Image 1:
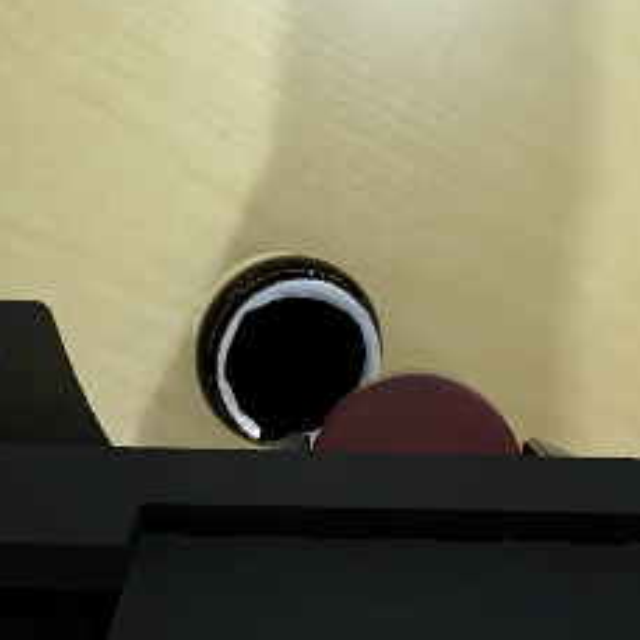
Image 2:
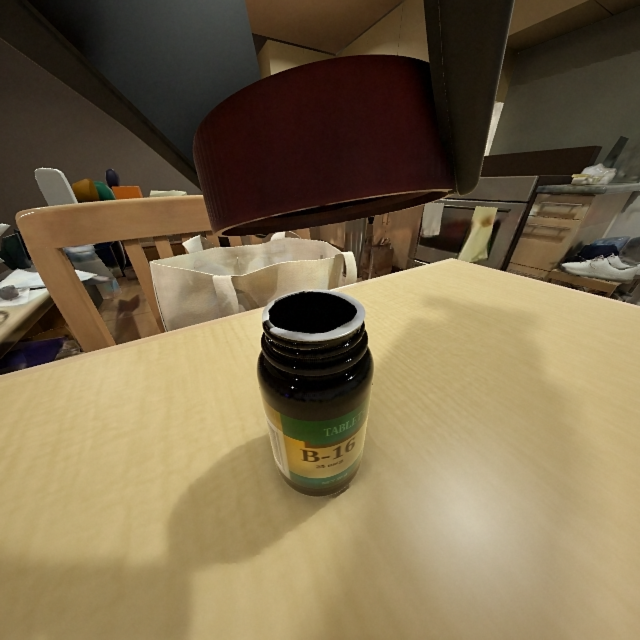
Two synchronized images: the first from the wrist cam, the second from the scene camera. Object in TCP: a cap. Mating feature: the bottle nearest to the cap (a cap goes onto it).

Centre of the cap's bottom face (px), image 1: (415, 482)
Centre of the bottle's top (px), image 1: (301, 362)
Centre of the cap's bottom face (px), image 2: (329, 218)
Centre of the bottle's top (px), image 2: (313, 309)
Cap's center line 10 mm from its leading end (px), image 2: (321, 155)
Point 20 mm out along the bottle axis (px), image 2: (311, 252)
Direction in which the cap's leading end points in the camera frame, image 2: [0.16, 0.93, 0.33]
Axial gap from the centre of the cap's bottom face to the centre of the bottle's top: 3.27 cm
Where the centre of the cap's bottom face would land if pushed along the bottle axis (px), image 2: (329, 355)
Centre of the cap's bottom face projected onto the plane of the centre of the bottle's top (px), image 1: (381, 443)
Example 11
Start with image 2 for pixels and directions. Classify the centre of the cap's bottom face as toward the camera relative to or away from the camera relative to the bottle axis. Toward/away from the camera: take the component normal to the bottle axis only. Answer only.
Toward
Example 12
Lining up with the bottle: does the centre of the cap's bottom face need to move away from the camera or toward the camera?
Away
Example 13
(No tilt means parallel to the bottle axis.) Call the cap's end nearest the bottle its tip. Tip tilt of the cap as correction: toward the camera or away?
As correction, the tip should be tilted 11.7° away from the camera.
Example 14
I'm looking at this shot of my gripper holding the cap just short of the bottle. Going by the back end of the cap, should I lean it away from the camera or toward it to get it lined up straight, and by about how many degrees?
Toward the camera, 11.7°
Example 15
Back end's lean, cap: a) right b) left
b
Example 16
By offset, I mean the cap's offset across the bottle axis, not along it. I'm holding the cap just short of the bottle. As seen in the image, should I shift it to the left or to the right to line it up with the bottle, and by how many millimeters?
To the left, 4.3 mm
